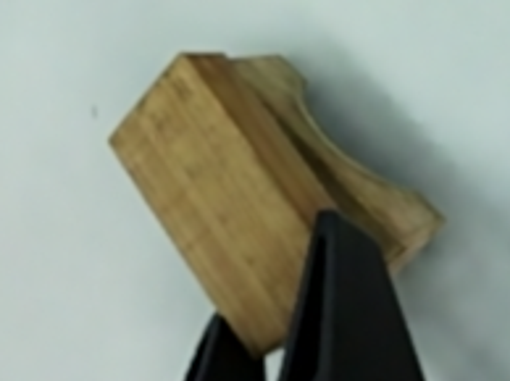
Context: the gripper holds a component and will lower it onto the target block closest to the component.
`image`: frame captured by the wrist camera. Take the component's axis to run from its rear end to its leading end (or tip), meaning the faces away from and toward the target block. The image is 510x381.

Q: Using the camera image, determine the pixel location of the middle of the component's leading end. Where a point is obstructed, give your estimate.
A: (258, 197)
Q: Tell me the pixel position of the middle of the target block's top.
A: (271, 194)
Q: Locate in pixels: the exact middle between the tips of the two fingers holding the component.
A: (287, 274)
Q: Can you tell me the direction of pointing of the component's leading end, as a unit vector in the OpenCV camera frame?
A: [0.54, -0.17, 0.83]
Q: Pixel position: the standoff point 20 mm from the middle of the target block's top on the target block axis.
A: (222, 211)
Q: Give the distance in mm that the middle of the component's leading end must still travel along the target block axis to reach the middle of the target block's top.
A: 5.8 mm
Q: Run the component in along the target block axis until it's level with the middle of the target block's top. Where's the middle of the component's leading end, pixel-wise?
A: (271, 193)
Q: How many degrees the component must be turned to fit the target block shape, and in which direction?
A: 7.0° counterclockwise
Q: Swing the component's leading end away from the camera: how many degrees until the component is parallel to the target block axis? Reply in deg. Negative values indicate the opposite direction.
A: +2.6
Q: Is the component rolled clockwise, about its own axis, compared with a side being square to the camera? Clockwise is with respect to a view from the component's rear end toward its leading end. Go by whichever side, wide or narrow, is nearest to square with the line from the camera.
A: no
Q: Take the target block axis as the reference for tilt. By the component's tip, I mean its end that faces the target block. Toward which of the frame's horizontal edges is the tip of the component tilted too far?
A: Toward the bottom edge
